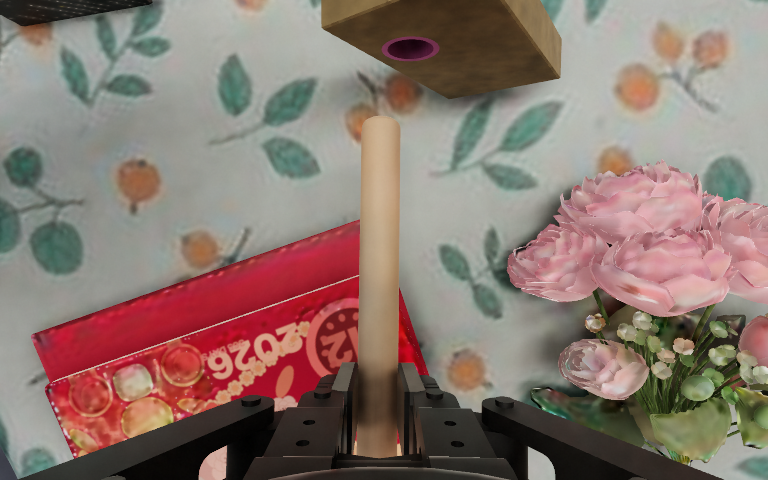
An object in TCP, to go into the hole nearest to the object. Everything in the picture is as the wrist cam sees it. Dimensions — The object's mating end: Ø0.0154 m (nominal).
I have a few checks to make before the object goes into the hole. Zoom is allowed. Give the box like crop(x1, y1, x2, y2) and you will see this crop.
crop(210, 0, 550, 340)
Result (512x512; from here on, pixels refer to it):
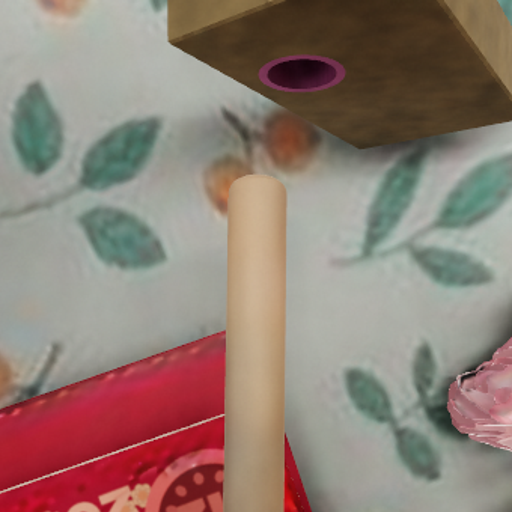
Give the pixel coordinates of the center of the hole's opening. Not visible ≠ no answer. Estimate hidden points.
(301, 74)
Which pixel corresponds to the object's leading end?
(257, 178)
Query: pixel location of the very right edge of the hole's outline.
(336, 74)
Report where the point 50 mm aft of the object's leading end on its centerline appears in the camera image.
(255, 367)
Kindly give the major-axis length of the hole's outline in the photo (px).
69 px
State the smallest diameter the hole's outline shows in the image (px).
30 px
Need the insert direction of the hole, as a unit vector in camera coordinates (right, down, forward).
[0.01, -1.00, -0.06]
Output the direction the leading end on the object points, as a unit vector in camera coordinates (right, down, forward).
[0.01, -1.00, 0.06]
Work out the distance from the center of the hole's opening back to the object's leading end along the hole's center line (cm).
3.07 cm
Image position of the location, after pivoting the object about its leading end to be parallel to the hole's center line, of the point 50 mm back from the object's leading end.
(256, 367)
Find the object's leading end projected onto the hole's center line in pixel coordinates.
(300, 187)
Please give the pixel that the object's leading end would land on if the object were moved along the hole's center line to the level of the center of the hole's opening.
(258, 57)
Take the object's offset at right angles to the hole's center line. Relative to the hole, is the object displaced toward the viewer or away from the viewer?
Toward the viewer
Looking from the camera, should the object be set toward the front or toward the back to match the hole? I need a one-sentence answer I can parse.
It should be set toward the back.
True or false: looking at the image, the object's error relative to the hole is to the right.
False
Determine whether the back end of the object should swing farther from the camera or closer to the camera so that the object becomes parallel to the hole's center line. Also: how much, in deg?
farther, 7°
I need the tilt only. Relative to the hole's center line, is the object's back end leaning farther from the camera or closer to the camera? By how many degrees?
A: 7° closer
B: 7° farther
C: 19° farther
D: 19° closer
A
